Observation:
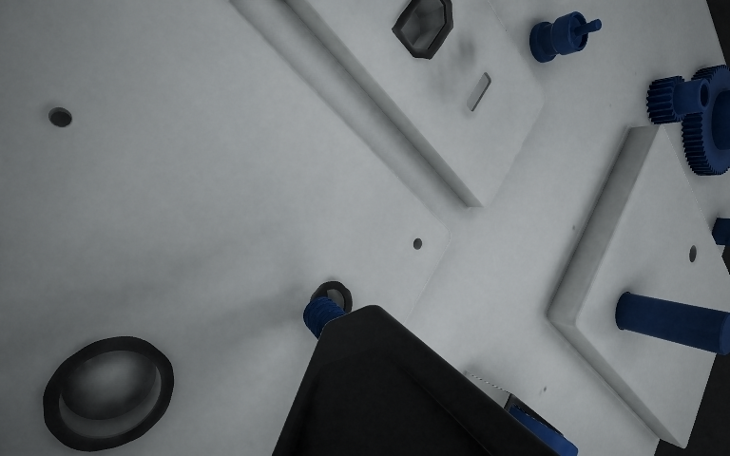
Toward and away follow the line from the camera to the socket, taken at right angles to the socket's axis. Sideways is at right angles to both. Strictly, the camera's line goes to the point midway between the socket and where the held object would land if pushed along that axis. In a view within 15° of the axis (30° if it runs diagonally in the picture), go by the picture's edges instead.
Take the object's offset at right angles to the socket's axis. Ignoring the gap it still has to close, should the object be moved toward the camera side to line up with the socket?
No
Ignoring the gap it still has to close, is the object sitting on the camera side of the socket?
Yes
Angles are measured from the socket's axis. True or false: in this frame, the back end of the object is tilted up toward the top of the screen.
False
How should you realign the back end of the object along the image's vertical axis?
Tilt it up
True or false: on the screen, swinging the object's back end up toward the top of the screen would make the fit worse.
False
